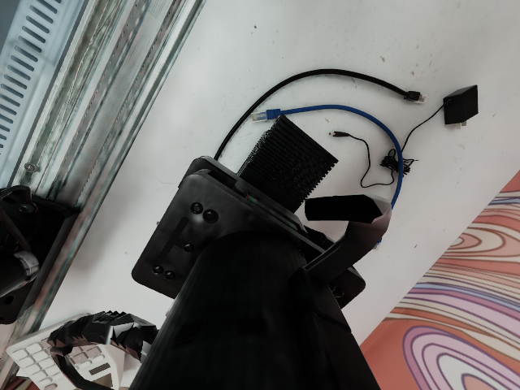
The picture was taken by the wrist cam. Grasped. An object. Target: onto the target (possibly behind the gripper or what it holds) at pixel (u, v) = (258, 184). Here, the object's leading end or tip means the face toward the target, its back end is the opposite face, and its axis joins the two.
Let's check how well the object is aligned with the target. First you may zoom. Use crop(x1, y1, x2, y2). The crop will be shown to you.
crop(170, 80, 350, 260)
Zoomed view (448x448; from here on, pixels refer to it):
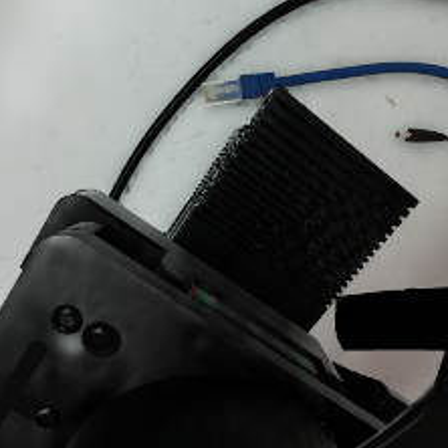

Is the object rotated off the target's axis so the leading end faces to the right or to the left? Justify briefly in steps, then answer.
Leading end at (231, 280)
10 mm back along its center line: (232, 287)
If it were straight, that would be at (236, 286)
The difference has a component of 3.8 px to the left
At about 2.27 px/mm, that's 3.8 / 2.27 = 1.7 mm
Its back end leans asin(1.7 / 10) = 10° that way, so its leading end points to the right
Answer: right

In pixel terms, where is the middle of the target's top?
(221, 260)

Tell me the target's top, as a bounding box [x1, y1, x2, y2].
[107, 122, 332, 377]

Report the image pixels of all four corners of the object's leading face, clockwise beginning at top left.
(266, 95), (389, 195), (204, 422), (90, 356)

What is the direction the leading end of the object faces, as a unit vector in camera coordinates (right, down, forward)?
[-0.02, -0.31, 0.95]

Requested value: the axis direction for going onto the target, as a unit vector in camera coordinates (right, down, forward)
[-0.19, -0.27, 0.94]

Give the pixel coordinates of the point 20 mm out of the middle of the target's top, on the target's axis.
(227, 268)

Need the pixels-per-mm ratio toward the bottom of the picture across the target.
1.6

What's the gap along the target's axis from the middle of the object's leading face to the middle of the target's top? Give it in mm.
Unclear at this size: probably 46 to 70 mm. A closer look would settle it.

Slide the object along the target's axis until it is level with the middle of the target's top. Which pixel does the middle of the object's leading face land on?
(212, 256)

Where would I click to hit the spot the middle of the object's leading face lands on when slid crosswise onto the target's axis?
(242, 285)
